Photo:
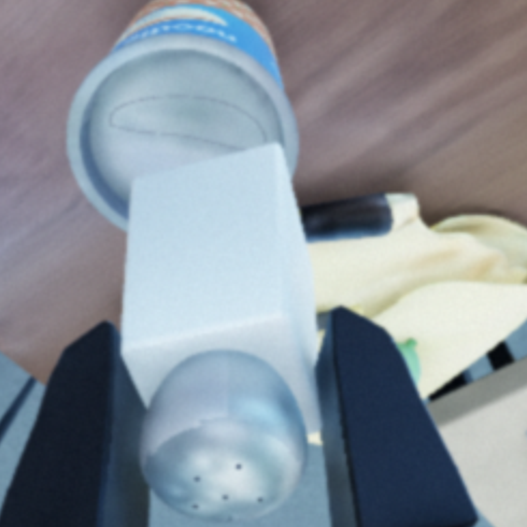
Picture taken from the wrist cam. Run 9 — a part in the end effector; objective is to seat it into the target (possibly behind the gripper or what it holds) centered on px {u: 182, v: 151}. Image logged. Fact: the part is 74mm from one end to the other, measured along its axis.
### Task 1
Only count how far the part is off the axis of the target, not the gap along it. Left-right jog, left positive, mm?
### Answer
12.9 mm
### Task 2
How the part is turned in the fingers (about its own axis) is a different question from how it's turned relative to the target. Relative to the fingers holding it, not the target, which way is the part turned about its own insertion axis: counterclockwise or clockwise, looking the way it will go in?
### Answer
Counterclockwise
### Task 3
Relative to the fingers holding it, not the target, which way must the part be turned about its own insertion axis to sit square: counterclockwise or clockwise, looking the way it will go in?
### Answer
Clockwise
